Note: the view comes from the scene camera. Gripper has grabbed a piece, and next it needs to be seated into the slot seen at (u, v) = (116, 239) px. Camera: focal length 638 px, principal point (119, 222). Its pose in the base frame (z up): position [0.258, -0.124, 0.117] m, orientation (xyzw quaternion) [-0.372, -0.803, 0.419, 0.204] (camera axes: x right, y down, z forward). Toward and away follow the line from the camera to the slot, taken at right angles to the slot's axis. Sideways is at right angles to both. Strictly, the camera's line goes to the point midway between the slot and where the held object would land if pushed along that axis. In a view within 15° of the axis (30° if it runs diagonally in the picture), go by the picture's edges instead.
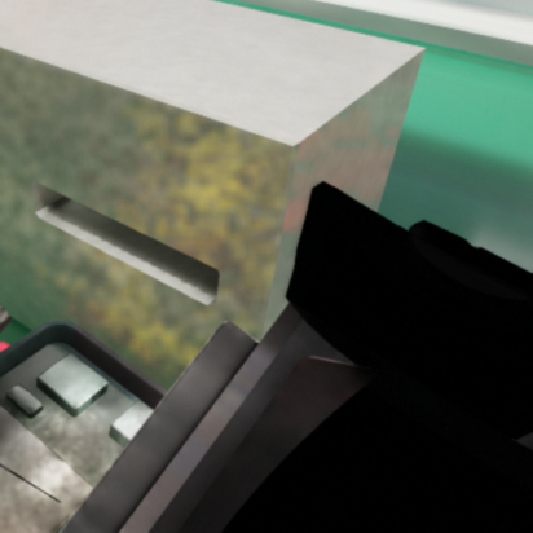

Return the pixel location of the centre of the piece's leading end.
(167, 408)
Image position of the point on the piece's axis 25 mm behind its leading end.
(59, 511)
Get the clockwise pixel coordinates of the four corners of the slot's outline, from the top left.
(32, 180), (220, 270), (214, 309), (34, 215)
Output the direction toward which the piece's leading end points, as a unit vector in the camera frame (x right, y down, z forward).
[0.64, -0.38, 0.67]
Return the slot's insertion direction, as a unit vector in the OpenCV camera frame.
[0.64, -0.43, 0.64]
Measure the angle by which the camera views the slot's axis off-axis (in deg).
51°
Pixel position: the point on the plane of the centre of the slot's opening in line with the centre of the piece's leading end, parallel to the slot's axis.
(251, 321)
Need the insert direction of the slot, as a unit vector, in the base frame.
[-1.00, 0.00, 0.00]
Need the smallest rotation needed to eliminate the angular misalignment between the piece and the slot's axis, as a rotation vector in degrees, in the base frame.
[0, 3, 0]
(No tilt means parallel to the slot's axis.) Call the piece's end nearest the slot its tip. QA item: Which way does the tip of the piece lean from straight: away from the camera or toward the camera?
The tip leans 2° away from the camera.
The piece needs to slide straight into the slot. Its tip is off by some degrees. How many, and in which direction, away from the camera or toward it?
2 degrees, away from the camera.
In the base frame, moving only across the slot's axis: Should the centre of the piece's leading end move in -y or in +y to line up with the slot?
-y
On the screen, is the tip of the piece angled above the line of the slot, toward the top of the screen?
No
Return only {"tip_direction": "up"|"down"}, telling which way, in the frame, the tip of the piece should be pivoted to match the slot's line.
{"tip_direction": "up"}
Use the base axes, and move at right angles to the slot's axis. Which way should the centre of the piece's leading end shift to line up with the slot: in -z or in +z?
+z
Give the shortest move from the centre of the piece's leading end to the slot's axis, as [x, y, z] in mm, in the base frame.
[0.0, -33.6, 3.1]
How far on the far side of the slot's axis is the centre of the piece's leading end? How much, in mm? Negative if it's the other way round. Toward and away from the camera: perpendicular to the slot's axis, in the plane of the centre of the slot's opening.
-15.8
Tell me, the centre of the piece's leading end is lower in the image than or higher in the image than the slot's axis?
Lower
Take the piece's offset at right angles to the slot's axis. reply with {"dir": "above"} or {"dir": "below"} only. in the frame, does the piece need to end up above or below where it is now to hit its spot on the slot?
{"dir": "above"}
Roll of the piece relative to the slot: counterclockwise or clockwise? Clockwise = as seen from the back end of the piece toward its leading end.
Clockwise
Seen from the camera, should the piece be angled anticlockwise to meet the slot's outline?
Yes
